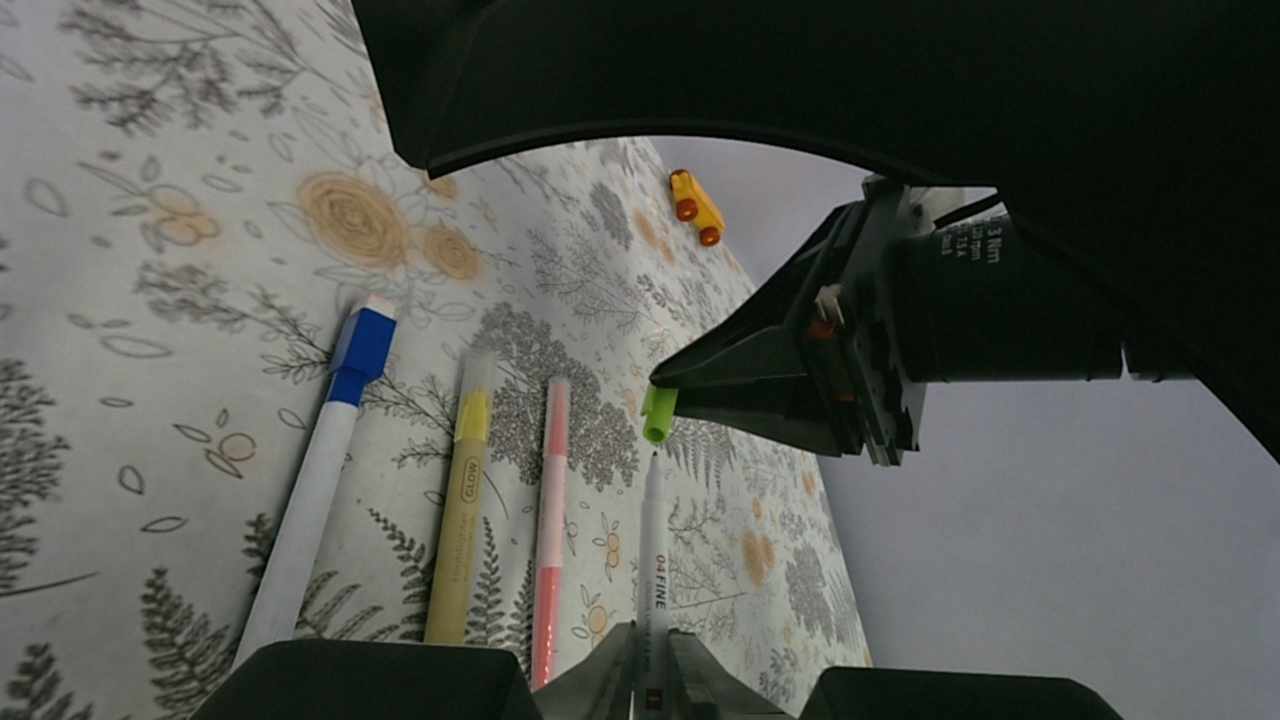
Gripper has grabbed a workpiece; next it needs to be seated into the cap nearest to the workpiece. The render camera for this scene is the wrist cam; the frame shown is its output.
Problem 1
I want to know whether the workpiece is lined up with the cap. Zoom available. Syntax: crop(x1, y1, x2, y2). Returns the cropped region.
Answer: crop(590, 390, 720, 520)
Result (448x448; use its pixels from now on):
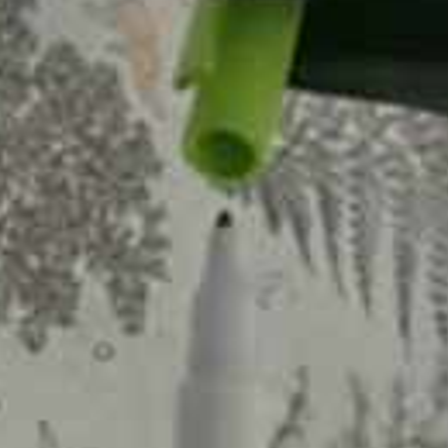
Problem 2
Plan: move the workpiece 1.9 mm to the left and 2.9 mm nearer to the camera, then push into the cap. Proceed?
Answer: No. That move goes the wrong way. Tilt the workpiece's rear end 11 degrees to the left and 8 degrees nearer to the camera, pivoting on its leading end. Move the workpiece 1.9 mm to the left and 2.9 mm further from the camera. Then guide it straight in.
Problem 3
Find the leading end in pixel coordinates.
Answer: [224, 208]
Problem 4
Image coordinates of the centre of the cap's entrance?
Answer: [222, 154]
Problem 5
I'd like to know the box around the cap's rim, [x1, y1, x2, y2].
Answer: [190, 130, 255, 177]
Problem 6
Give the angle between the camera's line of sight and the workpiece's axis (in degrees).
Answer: 57
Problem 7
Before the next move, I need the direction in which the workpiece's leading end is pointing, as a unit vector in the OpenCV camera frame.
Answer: [0.04, -0.71, 0.70]
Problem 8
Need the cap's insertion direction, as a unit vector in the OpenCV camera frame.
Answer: [0.21, -0.58, 0.79]
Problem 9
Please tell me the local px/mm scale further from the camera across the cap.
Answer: 5.5
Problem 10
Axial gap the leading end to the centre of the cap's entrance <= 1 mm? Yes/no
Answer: no
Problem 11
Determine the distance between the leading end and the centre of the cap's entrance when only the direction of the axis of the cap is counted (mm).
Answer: 11.2
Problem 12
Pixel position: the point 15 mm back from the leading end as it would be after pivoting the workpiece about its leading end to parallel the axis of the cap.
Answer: [199, 308]
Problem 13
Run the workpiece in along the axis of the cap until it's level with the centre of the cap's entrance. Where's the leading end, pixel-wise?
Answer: [241, 142]
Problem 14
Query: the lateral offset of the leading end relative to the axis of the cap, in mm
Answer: 3.4
